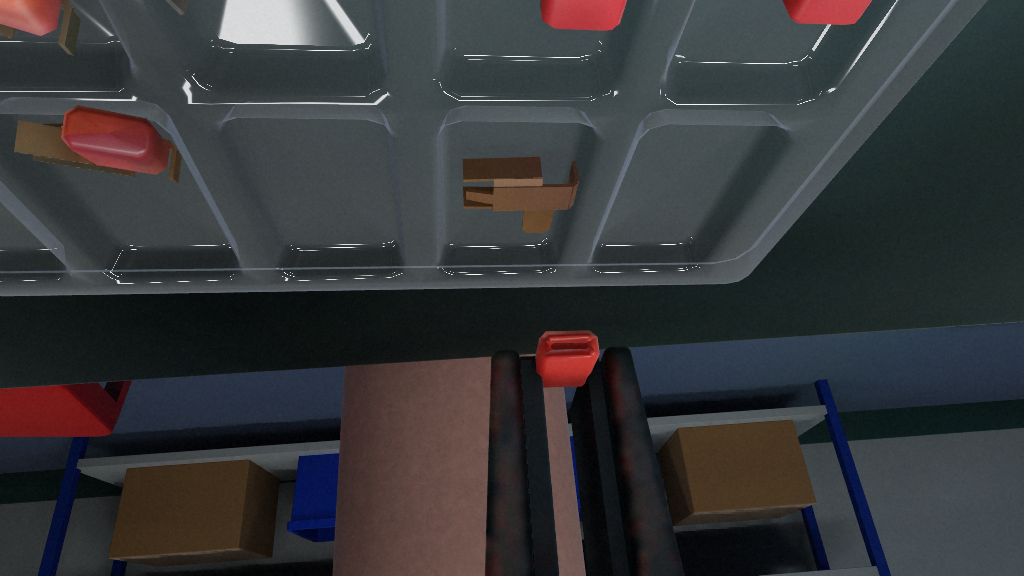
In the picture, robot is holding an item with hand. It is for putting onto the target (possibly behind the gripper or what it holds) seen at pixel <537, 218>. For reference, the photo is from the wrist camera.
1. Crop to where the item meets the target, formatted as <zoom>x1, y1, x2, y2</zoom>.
<zoom>440, 70, 730, 360</zoom>
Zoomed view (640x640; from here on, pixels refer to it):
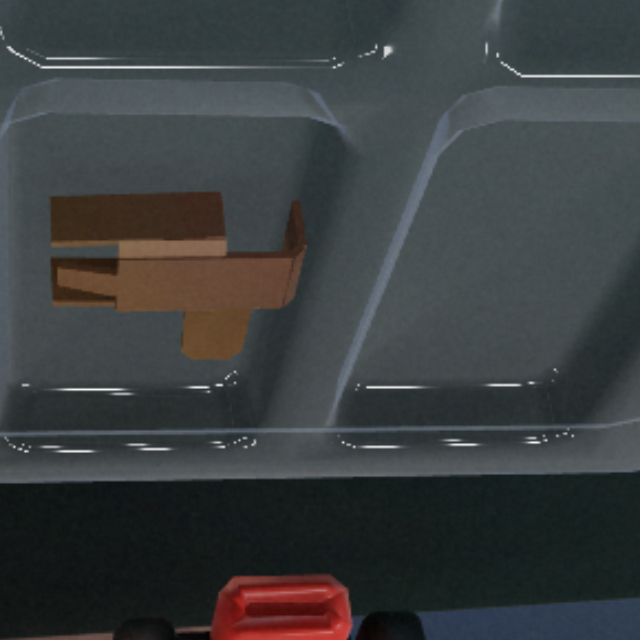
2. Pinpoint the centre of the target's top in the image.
(215, 327)
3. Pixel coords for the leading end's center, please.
(271, 609)
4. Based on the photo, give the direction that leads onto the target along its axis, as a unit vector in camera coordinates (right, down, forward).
[-0.07, -0.88, 0.47]
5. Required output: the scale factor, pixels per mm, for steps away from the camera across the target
8.4
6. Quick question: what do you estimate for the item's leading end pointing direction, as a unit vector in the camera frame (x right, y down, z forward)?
[-0.05, -0.88, 0.47]
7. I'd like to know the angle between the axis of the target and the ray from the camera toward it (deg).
56 deg
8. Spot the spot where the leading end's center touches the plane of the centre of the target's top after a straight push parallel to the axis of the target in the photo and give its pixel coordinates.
(243, 374)
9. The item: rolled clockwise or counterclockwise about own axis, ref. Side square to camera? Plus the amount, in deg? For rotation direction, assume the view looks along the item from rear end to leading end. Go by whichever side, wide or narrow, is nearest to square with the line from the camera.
clockwise, 9 deg
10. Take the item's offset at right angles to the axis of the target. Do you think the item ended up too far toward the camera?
No
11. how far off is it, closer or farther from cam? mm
farther, 6.3 mm
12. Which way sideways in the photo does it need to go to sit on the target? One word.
left
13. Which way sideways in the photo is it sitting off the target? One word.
right
